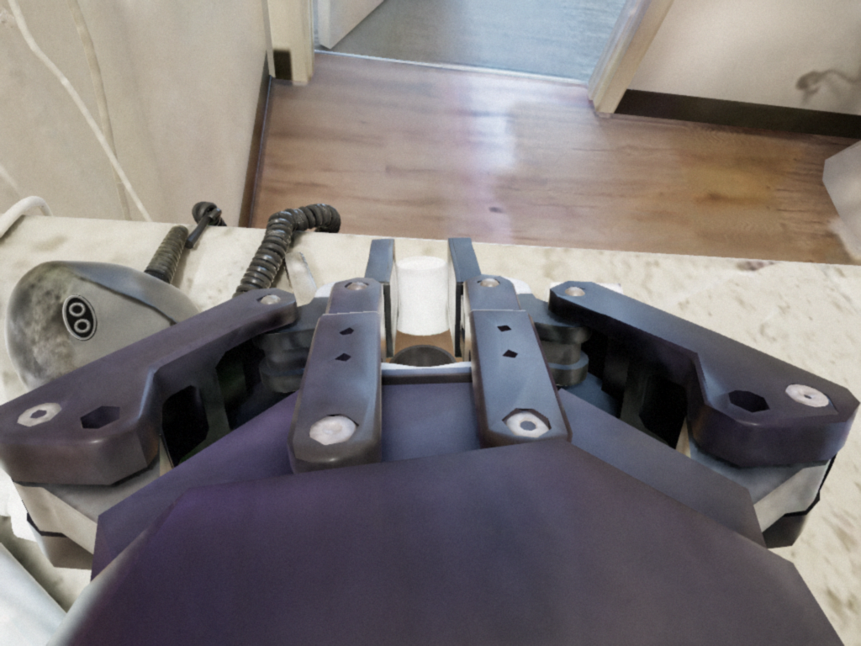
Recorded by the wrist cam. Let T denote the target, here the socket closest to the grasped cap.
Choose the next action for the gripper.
Swing the grasped cap's tail end 16° towards the camera, pivoting on its leading end. Then guide it straight in.
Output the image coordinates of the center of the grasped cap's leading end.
x=423, y=324
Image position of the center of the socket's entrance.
x=423, y=367
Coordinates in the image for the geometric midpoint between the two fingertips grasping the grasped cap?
x=422, y=269
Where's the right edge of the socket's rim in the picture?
x=454, y=366
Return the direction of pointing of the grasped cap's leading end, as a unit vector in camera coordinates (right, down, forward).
[0.02, 0.92, 0.40]
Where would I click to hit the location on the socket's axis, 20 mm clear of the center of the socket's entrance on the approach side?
x=422, y=319
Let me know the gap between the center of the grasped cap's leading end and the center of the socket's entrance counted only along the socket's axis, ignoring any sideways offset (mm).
18
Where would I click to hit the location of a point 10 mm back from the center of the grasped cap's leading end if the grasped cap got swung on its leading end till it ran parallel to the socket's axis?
x=422, y=298
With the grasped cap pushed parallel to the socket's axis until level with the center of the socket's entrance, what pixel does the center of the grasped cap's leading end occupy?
x=424, y=367
